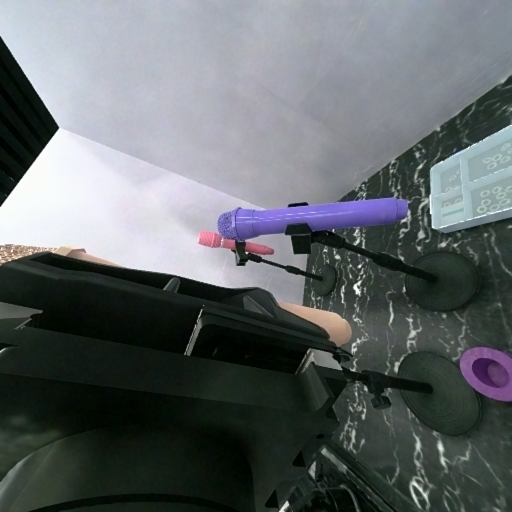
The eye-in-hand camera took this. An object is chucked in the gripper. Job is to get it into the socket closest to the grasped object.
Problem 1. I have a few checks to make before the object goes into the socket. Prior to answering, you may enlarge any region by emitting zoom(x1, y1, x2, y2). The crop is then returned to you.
zoom(252, 190, 512, 450)
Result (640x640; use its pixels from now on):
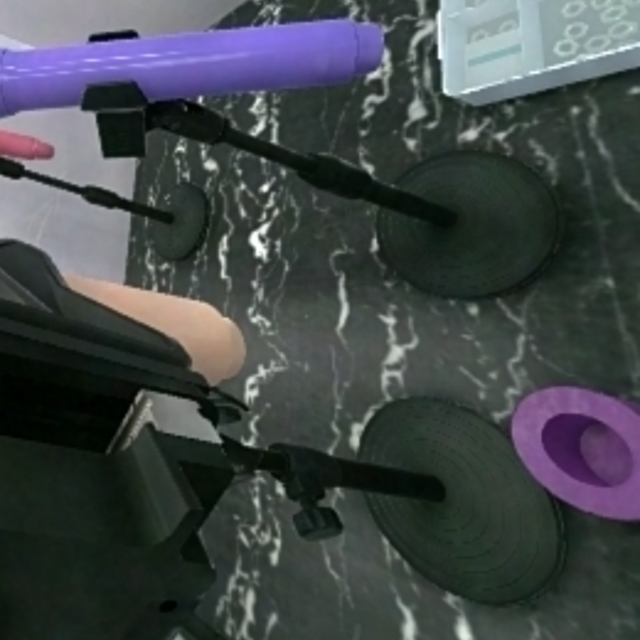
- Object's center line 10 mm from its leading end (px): [202, 344]
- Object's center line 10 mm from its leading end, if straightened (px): [200, 342]
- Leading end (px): [221, 347]

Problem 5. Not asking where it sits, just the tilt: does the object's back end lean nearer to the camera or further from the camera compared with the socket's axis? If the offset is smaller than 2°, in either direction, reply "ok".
Nearer
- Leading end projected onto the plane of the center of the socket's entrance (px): [580, 431]
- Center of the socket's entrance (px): [584, 448]

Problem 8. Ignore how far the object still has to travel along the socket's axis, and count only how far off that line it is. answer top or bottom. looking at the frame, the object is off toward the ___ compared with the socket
top

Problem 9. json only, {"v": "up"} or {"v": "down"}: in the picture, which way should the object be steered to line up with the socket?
{"v": "down"}
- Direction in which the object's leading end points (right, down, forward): [0.89, 0.24, 0.38]
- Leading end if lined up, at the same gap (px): [221, 368]
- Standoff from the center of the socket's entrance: 224.0 mm
